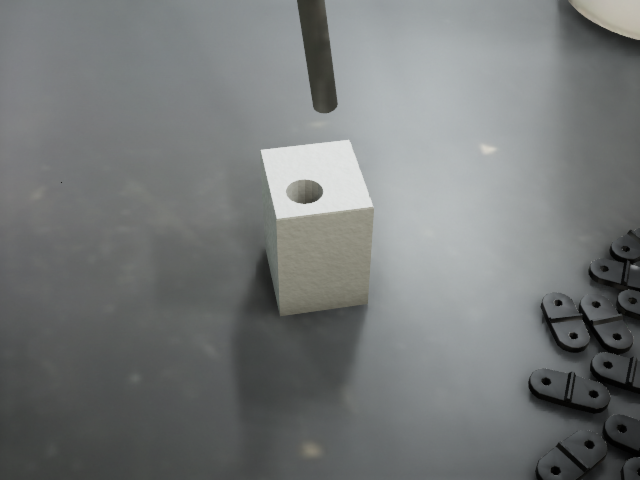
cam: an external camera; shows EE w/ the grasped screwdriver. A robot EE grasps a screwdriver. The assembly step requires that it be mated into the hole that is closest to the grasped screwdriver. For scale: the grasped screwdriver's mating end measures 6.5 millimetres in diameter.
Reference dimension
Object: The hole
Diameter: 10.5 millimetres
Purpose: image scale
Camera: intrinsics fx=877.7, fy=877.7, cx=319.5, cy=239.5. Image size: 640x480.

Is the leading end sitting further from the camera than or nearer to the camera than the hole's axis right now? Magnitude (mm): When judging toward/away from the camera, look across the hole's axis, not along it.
further, 3 mm
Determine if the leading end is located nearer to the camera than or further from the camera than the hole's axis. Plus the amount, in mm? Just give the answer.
further, 3 mm
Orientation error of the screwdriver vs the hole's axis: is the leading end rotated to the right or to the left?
right
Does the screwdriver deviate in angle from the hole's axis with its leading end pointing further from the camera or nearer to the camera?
further
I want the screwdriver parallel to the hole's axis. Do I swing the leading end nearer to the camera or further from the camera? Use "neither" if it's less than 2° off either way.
nearer
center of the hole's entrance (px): (304, 191)
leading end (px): (325, 106)
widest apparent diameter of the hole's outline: 38 px
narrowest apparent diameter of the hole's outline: 24 px
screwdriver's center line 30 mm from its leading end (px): (312, 9)
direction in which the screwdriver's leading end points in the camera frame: [0.11, 0.67, 0.73]
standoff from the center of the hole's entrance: 27 mm
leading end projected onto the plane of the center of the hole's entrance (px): (324, 184)
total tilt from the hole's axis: 8°
